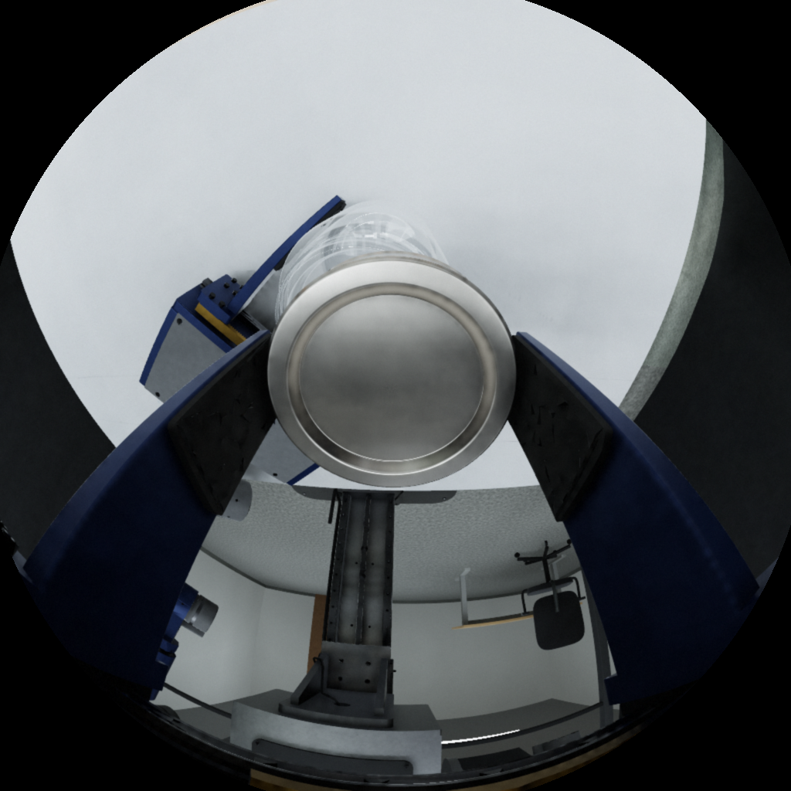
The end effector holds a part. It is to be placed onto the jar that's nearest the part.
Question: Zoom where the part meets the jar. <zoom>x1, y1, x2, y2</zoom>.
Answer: <zoom>150, 160, 560, 570</zoom>
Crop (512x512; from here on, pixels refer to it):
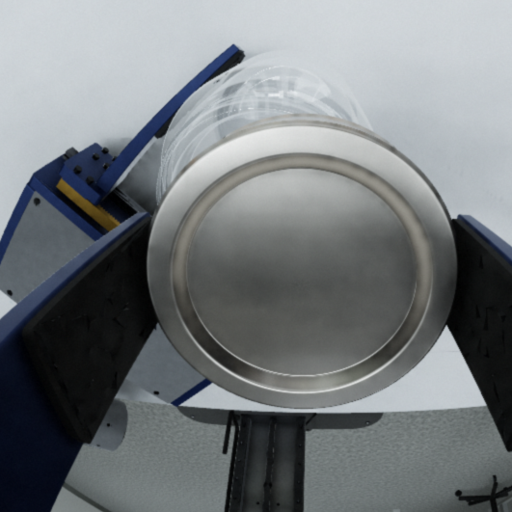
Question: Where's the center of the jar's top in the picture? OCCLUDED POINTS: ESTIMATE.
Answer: (258,211)
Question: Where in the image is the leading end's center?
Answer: (302,257)
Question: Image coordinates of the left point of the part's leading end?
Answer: (168,236)
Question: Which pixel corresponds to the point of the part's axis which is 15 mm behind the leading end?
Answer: (301,282)
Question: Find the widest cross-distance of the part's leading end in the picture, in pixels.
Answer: 270
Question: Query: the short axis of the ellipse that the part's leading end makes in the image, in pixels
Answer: 252
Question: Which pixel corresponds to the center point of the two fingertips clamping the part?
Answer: (302,260)
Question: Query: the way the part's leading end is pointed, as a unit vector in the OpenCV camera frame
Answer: [0.01, -0.47, 0.88]
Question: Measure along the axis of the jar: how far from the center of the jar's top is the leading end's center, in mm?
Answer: 10.2 mm
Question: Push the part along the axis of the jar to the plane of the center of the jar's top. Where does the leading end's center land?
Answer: (303,235)
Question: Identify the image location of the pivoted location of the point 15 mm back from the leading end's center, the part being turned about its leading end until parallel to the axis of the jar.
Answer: (300,295)
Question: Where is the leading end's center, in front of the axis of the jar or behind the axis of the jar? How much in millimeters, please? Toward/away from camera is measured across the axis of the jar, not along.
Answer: 5.6 mm behind
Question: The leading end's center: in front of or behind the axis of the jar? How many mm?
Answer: 5.6 mm behind
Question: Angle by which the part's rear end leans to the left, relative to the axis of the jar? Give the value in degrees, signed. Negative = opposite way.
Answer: 2
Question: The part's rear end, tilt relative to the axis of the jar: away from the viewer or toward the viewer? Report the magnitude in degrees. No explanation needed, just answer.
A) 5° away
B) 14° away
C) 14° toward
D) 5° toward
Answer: C
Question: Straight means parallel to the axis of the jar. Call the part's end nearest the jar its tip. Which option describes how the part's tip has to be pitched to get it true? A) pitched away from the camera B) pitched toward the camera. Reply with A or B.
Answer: B
